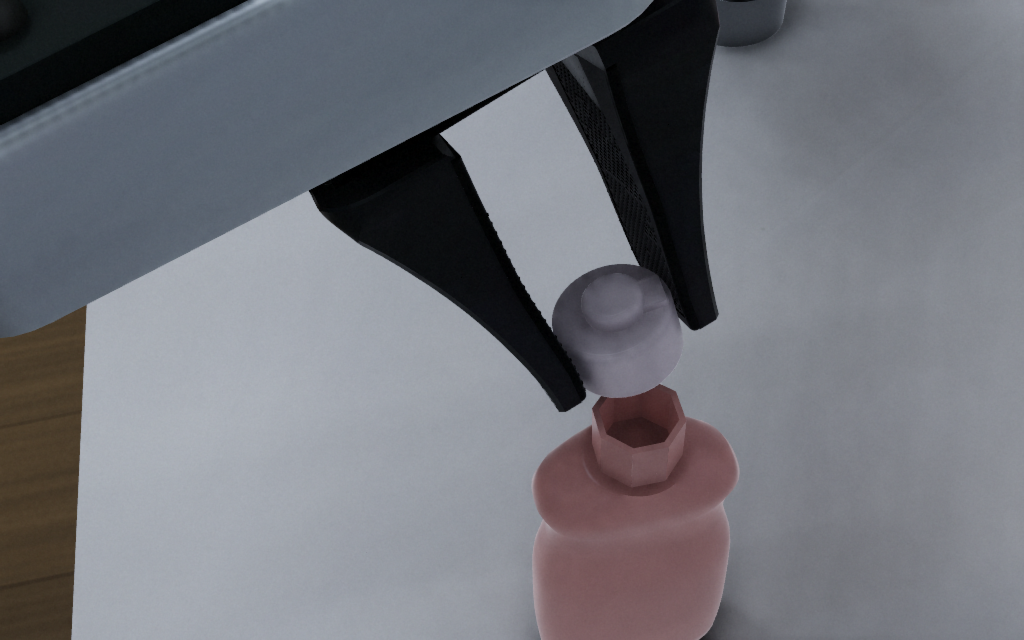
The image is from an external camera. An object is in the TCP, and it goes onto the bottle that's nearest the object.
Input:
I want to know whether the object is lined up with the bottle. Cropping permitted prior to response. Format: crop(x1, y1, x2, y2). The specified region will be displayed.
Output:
crop(460, 190, 760, 490)
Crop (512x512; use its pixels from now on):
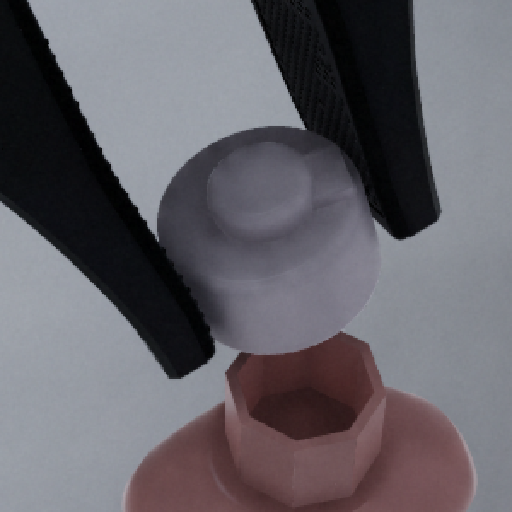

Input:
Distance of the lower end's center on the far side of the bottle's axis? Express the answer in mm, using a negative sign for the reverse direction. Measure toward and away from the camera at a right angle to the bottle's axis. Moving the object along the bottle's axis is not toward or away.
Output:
9.4

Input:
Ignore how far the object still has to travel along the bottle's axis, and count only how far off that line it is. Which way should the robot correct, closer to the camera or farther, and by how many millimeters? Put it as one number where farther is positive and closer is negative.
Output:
-9.4 mm

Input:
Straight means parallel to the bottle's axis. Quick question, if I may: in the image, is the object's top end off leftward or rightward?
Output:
It is off 13° leftward.

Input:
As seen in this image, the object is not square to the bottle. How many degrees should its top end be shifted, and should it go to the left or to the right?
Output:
13 degrees, to the right

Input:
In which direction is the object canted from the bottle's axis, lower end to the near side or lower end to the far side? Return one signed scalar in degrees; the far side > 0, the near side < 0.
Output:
2
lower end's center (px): (282, 273)
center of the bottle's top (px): (305, 383)
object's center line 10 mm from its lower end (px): (264, 226)
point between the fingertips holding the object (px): (282, 268)
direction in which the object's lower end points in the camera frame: [0.29, 0.60, 0.75]
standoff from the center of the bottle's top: 10.2 mm
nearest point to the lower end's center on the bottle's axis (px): (307, 336)
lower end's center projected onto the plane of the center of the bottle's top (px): (280, 322)
